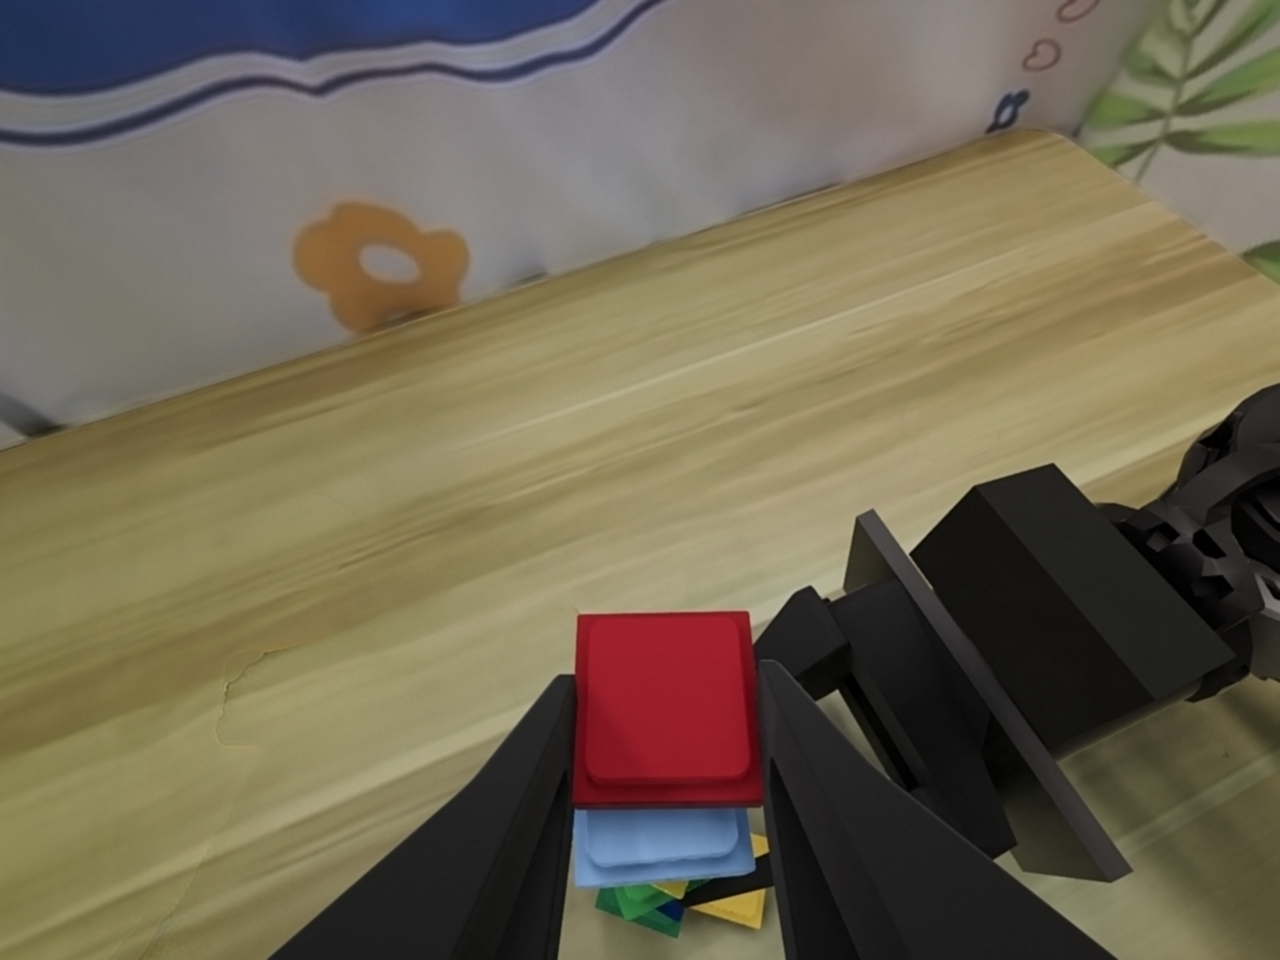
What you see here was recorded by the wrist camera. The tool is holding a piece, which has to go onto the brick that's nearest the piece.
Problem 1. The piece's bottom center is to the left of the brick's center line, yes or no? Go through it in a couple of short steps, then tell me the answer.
Bottom at (665, 713), brick at (656, 775)
Gap along the axis ≈ 4.2 mm
Pushed straight on, it lands at (665, 718)
Its miss has a component of 10.4 px to the right
Scale that way ≈ 5.41 px/mm
Offset = 10.4 / 5.41 = 1.9 mm
Final answer: No
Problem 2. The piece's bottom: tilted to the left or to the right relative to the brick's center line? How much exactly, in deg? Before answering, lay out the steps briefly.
Bottom at (665, 713)
10 mm back along its center line: (665, 699)
If it were straight, that would be at (664, 698)
The difference has a component of 0.9 px to the right
At about 5.86 px/mm, that's 0.9 / 5.86 = 0.2 mm
Its top leans asin(0.2 / 10) = 1° that way, so its bottom points to the left
Final answer: Left, 1 degree
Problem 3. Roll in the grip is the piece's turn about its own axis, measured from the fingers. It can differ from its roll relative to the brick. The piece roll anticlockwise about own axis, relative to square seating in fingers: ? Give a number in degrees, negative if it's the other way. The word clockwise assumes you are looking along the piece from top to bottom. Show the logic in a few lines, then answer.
Across its bottom, its midline runs from (579, 714) to (752, 711)
Square in the fingers, that would run from (579, 713) to (752, 713)
So it's rolled about 1° anticlockwise
Final answer: 1
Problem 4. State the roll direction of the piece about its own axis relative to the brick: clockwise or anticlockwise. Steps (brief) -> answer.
Across its bottom, its midline runs from (579, 714) to (752, 711)
Matched to the brick, that would run from (579, 720) to (751, 705)
So it's rolled about 4° clockwise
Final answer: Clockwise
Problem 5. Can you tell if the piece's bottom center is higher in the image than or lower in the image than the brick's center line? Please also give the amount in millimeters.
Higher, 9.9 mm
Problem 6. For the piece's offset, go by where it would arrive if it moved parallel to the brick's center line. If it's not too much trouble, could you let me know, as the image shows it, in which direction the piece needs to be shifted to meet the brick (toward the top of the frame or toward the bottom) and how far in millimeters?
Toward the bottom of the frame, 9.9 mm
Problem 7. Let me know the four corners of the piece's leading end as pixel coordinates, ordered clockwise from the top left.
(582, 631), (744, 628), (762, 808), (575, 810)
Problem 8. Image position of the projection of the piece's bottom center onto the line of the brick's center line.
(655, 771)
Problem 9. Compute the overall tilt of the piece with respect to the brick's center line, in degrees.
1 degree
